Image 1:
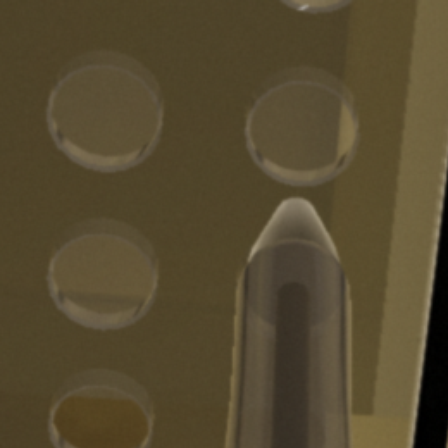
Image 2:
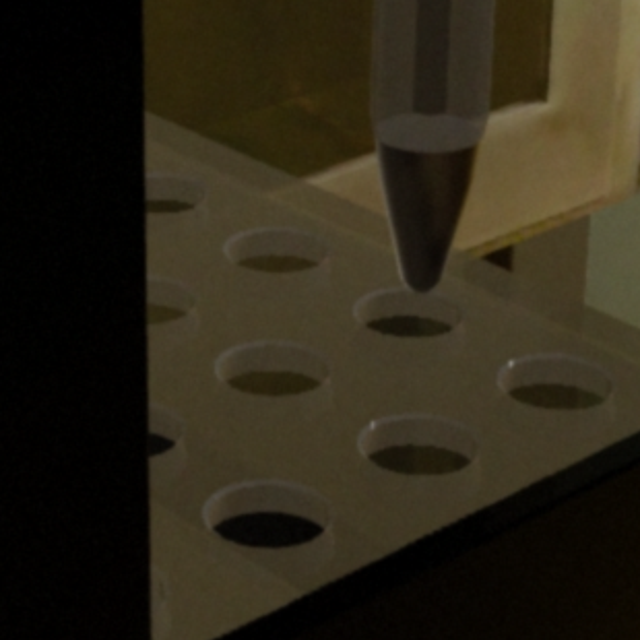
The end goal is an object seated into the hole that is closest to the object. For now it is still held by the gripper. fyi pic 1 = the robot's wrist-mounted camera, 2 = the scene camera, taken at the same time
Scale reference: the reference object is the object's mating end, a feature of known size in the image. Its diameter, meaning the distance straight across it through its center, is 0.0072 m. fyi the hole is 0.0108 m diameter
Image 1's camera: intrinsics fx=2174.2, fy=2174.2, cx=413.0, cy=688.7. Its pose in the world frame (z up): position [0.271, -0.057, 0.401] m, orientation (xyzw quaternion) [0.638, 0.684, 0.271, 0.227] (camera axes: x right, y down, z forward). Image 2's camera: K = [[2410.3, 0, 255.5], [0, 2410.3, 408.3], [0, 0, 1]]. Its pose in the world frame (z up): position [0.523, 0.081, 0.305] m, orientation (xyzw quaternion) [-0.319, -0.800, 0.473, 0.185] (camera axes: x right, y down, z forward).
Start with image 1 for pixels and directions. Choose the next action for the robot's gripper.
It's lined up and straight, so guide it straight in.
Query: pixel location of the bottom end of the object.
(296, 210)
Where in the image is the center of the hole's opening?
(302, 134)
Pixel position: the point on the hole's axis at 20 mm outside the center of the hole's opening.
(301, 230)
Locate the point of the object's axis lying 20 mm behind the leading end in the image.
(293, 312)
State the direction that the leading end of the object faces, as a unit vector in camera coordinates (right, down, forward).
[-0.03, -0.64, 0.77]
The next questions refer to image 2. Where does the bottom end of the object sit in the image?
(421, 287)
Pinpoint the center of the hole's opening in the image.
(420, 444)
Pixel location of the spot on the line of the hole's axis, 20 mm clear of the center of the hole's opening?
(426, 251)
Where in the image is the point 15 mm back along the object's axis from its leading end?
(427, 132)
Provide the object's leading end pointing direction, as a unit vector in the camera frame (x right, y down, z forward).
[-0.01, 0.89, 0.46]
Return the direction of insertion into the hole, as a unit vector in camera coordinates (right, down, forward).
[0.01, 0.87, 0.48]
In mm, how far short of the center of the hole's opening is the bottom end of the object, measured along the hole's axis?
16.2 mm
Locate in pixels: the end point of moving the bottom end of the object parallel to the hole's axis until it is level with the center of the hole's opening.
(416, 441)
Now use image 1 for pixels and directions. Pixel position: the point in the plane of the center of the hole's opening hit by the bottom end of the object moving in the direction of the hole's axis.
(296, 133)
